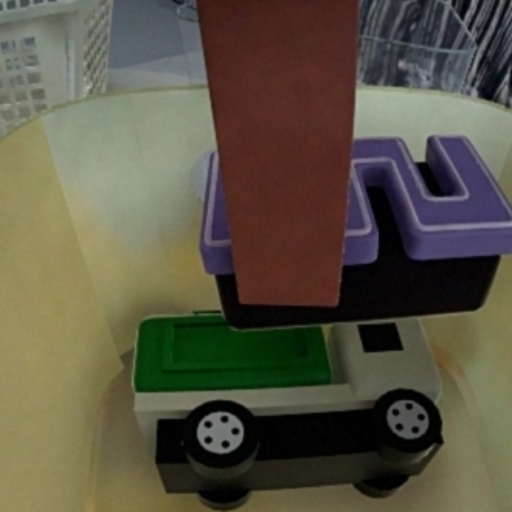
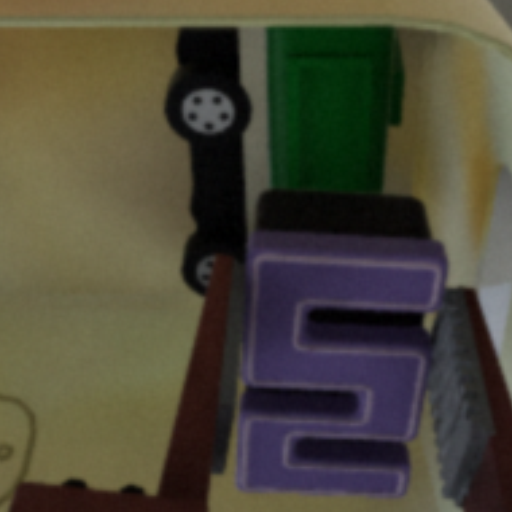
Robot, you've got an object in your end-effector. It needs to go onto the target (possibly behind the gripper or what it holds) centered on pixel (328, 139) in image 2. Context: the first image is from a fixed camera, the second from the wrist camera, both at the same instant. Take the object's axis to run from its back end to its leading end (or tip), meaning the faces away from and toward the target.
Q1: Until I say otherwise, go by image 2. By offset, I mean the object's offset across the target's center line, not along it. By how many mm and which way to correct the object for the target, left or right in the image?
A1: 1.7 mm right
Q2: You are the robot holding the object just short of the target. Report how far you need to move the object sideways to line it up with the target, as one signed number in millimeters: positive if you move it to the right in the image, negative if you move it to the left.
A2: +1.7 mm
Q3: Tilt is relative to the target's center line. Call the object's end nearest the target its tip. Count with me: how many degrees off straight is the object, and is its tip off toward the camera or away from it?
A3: 7 degrees, away from the camera.
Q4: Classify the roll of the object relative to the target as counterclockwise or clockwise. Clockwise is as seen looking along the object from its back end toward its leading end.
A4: clockwise
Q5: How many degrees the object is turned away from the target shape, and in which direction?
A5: 4° clockwise
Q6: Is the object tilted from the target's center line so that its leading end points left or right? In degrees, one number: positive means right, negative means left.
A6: -1
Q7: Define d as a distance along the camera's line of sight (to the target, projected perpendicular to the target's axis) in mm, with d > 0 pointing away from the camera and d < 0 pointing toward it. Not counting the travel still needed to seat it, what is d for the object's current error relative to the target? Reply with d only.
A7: 29.1
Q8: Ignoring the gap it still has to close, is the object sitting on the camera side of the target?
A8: No
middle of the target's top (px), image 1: (238, 340)
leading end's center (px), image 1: (350, 272)
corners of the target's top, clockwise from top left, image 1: (164, 316), (309, 311), (319, 364), (160, 370)
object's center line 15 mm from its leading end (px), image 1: (351, 228)
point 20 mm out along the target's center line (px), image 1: (238, 293)
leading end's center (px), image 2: (329, 302)
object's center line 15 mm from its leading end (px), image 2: (331, 342)
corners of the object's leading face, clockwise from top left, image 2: (260, 183), (422, 192), (388, 404), (248, 398)
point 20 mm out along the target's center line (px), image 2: (331, 189)
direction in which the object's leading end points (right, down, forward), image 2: [-0.02, -0.52, 0.85]
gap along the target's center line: 26.3 mm
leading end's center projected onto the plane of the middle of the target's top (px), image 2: (326, 232)
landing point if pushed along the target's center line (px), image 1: (335, 335)
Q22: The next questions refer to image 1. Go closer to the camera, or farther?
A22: Closer.
